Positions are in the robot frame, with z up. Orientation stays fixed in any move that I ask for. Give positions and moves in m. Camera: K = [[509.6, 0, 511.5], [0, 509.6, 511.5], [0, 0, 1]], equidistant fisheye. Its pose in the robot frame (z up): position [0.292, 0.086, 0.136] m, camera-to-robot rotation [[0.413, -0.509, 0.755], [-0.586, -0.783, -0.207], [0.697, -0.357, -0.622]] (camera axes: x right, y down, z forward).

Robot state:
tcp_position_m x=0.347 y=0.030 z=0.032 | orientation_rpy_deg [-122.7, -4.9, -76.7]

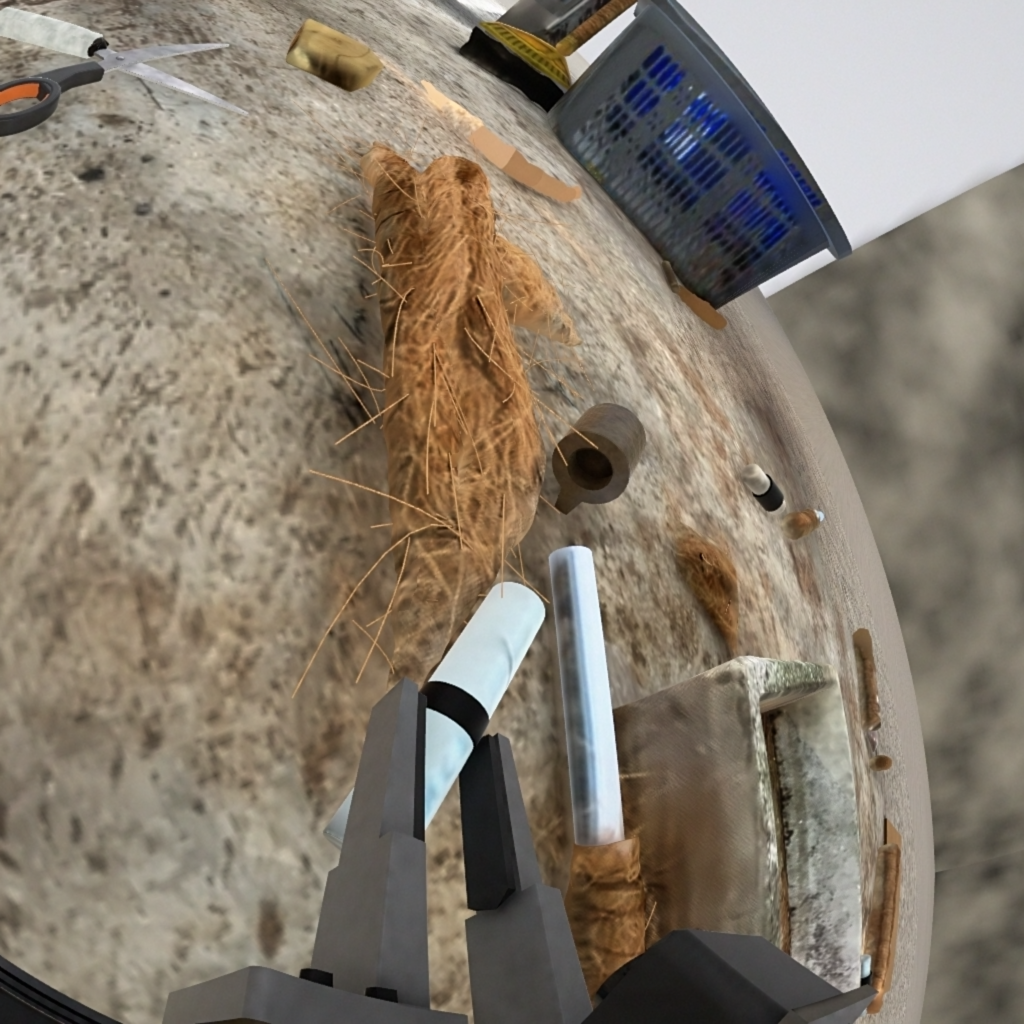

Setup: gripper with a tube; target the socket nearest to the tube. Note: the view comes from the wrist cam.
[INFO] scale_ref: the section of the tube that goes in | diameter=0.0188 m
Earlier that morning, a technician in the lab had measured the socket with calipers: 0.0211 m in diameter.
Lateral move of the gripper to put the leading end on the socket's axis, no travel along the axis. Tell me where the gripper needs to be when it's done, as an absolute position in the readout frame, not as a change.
x=0.347 y=0.035 z=0.032
